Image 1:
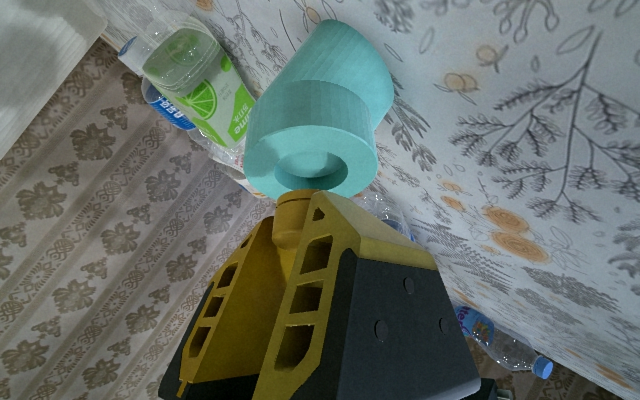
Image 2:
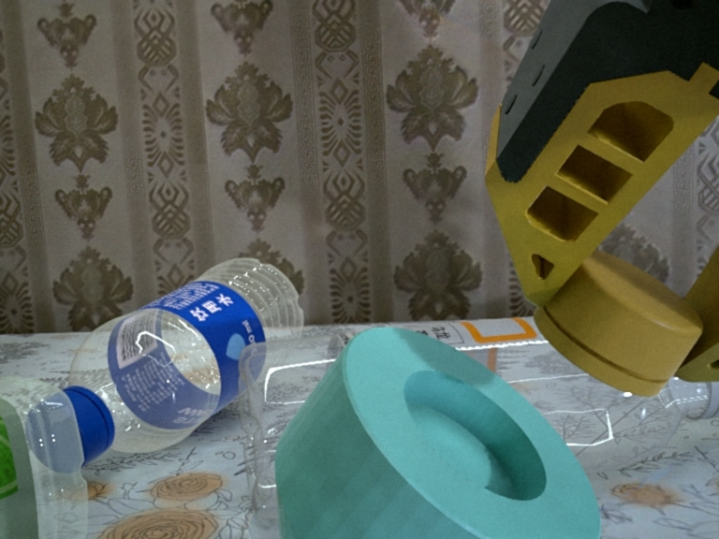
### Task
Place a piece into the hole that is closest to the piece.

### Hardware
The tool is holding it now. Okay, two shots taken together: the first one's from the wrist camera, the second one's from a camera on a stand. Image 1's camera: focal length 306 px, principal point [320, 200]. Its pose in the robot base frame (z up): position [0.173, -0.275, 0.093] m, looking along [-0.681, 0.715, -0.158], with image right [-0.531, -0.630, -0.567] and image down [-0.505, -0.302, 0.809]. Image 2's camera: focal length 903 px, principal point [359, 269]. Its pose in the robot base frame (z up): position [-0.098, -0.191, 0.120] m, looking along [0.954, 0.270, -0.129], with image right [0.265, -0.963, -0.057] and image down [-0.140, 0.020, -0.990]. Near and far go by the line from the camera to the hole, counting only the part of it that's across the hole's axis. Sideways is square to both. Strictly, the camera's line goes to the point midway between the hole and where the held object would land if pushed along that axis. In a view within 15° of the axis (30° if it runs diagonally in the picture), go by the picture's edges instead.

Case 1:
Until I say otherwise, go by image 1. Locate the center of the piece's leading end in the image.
[314, 205]
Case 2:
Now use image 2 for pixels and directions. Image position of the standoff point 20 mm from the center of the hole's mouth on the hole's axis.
[535, 362]
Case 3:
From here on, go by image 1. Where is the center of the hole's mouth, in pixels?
[311, 173]
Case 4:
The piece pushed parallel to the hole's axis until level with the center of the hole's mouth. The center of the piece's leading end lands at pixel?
[313, 154]
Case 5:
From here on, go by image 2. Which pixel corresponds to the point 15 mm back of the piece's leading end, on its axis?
[636, 291]
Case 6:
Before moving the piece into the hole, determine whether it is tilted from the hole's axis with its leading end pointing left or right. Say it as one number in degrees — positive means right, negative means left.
+7
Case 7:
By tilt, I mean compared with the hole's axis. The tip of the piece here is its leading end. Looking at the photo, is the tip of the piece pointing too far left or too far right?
It's pointing too far right.
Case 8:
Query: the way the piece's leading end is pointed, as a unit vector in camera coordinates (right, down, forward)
[-0.44, 0.82, 0.37]
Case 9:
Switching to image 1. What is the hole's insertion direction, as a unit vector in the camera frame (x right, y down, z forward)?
[-0.03, -0.87, 0.50]
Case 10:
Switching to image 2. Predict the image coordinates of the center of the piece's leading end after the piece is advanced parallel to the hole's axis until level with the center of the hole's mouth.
[520, 436]
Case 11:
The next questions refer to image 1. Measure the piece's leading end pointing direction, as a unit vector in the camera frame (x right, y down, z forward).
[0.07, -0.90, 0.43]
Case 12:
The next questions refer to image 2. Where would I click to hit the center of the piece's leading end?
[595, 350]
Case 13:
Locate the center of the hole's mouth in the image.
[475, 431]
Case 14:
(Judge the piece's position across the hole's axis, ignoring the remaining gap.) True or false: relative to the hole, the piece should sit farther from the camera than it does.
False
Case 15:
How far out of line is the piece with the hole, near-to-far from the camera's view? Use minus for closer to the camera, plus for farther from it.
+12.9 mm
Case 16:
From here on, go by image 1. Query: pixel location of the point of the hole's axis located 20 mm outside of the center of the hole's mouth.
[311, 210]
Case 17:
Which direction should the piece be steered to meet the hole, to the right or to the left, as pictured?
It should be steered to the left.
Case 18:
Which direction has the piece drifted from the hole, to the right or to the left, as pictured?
It has drifted to the right.
